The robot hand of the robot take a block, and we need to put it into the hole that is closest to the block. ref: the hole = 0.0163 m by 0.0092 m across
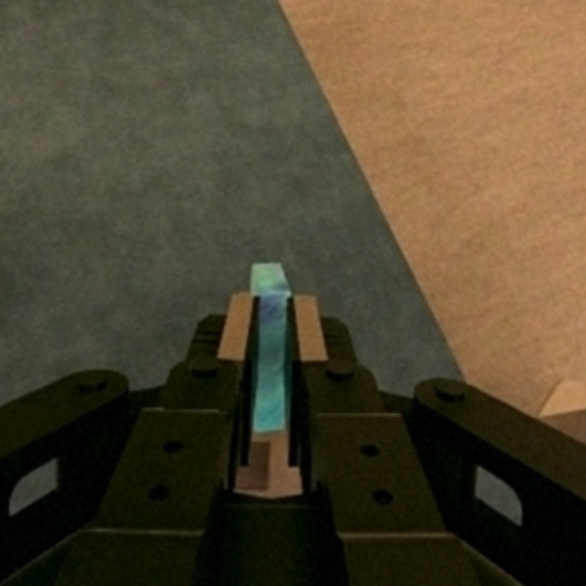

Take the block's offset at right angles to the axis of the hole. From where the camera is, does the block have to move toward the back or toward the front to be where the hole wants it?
front
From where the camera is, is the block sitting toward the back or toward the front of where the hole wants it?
back
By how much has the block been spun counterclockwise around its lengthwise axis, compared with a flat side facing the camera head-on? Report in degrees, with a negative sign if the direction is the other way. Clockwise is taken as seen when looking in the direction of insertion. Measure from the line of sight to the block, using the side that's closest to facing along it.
+11.6
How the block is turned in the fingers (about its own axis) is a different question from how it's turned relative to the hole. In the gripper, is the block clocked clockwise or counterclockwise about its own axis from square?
counterclockwise
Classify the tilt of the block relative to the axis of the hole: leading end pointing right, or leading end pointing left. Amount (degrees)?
right, 1.4 degrees
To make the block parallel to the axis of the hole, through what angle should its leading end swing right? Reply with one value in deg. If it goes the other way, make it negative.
-1.4
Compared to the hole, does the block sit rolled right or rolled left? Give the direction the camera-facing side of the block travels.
right
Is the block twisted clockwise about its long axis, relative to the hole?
no
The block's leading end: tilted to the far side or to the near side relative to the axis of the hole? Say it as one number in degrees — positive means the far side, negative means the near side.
-0.7
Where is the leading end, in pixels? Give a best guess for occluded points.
[264, 411]
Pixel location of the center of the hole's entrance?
[253, 464]
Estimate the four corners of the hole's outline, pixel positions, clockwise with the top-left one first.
[238, 440], [270, 441], [270, 490], [235, 489]
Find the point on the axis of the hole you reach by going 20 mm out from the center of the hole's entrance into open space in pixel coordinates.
[257, 407]
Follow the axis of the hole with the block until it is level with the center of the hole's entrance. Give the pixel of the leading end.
[261, 450]
